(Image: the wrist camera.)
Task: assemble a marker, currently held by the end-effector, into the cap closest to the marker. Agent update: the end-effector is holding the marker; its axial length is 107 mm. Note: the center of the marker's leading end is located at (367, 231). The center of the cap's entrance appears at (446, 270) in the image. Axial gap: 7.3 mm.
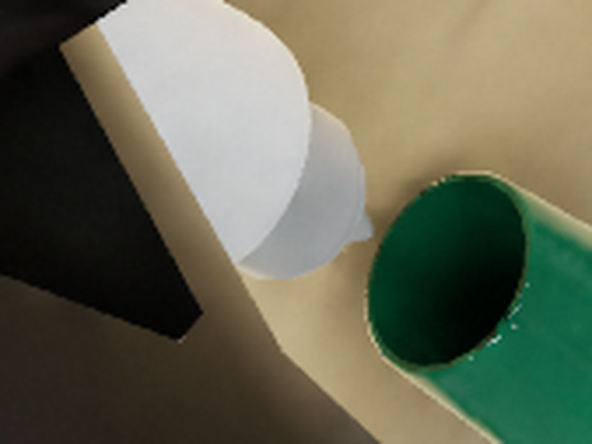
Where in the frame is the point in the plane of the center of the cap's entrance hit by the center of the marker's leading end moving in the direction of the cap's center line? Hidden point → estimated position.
(435, 275)

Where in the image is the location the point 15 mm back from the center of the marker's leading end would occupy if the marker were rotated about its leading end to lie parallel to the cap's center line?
(217, 134)

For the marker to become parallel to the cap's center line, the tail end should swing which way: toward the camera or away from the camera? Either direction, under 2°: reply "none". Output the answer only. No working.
away

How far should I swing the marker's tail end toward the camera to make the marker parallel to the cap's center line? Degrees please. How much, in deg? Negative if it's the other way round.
-5

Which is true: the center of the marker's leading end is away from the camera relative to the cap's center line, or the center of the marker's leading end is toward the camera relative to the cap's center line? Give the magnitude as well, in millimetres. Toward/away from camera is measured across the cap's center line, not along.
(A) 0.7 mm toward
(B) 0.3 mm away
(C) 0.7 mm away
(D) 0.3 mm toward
C

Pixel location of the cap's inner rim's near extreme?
(508, 310)
